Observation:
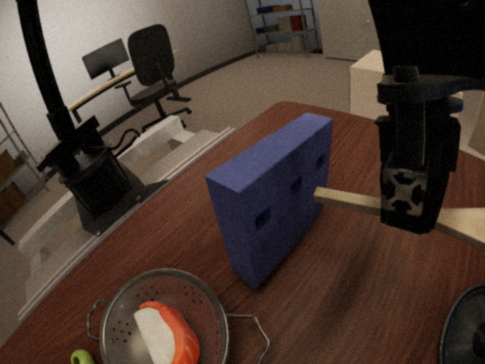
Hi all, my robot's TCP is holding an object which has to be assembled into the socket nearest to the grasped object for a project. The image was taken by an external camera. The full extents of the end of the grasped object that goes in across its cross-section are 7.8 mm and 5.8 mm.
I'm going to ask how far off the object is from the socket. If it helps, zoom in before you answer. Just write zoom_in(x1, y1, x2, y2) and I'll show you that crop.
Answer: zoom_in(290, 150, 390, 250)
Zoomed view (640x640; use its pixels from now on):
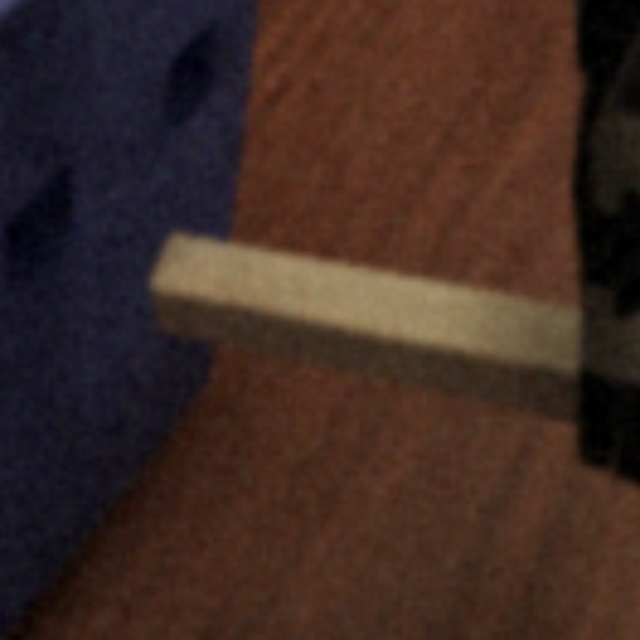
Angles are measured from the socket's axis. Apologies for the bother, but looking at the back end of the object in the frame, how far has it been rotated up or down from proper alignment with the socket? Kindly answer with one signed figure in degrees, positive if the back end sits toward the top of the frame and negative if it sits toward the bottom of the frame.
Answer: +10.4°
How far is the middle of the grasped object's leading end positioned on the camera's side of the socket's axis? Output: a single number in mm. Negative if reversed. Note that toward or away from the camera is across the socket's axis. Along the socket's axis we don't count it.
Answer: +0.1
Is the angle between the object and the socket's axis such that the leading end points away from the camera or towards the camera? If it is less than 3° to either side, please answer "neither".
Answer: Away
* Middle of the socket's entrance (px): [40, 232]
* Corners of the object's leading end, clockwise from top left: [170, 230], [181, 277], [146, 330], [134, 283]
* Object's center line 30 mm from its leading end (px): [472, 336]
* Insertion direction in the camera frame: [-0.73, -0.33, 0.60]
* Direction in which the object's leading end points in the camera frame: [-0.68, -0.12, 0.72]
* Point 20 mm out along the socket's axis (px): [229, 309]
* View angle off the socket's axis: 66.7°
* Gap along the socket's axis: 12.8 mm
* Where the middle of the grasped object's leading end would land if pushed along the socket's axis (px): [40, 232]
